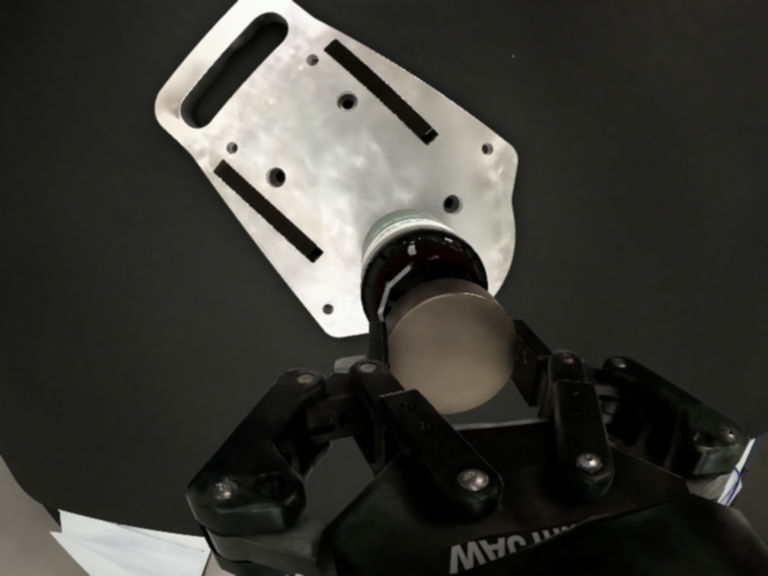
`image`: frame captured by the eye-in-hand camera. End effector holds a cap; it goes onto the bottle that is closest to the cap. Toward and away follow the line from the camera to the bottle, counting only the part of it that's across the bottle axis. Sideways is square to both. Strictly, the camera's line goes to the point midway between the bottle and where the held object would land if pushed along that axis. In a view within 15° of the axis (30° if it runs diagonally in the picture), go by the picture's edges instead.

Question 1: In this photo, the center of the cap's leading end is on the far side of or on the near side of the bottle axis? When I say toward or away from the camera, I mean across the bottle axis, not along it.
far side
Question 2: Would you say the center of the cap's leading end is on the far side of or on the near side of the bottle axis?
far side
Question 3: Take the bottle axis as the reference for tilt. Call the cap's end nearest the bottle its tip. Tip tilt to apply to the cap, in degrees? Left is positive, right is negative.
+2°
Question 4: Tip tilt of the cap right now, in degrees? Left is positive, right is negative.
-2°
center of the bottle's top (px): [435, 313]
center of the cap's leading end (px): [445, 338]
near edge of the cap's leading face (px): [420, 284]
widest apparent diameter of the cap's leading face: 126 px
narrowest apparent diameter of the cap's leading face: 111 px
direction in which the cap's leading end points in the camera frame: [-0.02, -0.33, 0.94]
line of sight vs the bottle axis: 24°
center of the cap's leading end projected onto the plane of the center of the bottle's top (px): [443, 335]
